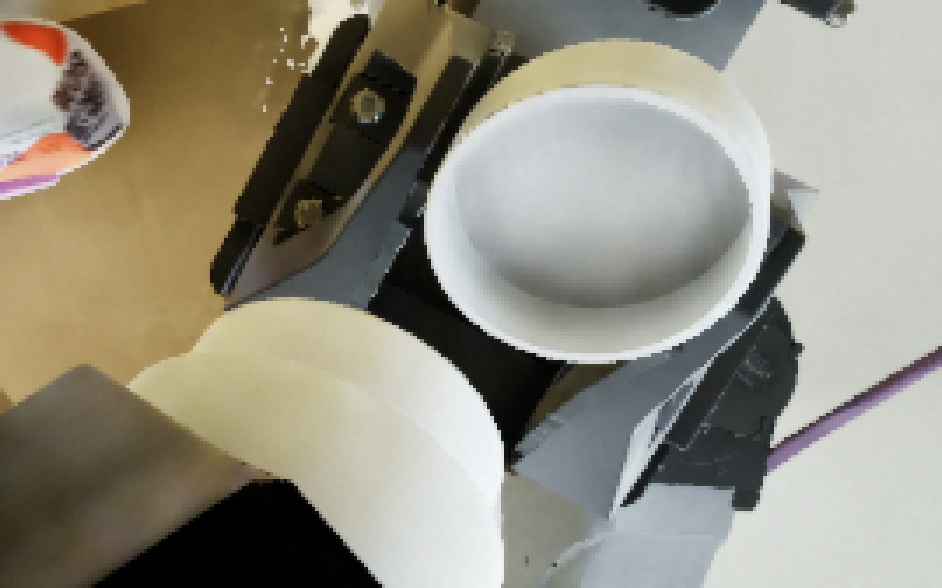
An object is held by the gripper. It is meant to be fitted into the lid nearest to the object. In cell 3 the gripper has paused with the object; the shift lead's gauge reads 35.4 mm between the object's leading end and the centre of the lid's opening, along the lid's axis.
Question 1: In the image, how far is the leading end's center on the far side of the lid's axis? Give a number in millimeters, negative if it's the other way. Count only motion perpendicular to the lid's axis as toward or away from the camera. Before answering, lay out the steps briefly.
Leading end at (336, 430), lid at (581, 239)
Gap along the axis ≈ 35.4 mm
Pushed straight in, it lands at (439, 220)
Its miss has a component of 24.9 px farther from the camera
Scale that way ≈ 8.14 px/mm
Offset = 24.9 / 8.14 = 3.1 mm
So: 3.1
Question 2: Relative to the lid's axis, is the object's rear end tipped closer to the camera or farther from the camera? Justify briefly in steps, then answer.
Leading end at (336, 430)
10 mm back along its center line: (291, 515)
If it were straight, that would be at (296, 512)
The difference has a component of 5.1 px farther from the camera
At about 7.4 px/mm, that's 5.1 / 7.4 = 0.7 mm
Its rear end leans asin(0.7 / 10) = 4° that way, so its leading end points closer to the camera
So: Farther
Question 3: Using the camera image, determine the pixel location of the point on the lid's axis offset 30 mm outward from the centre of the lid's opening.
(525, 426)
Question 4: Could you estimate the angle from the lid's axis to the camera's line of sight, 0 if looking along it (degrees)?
32
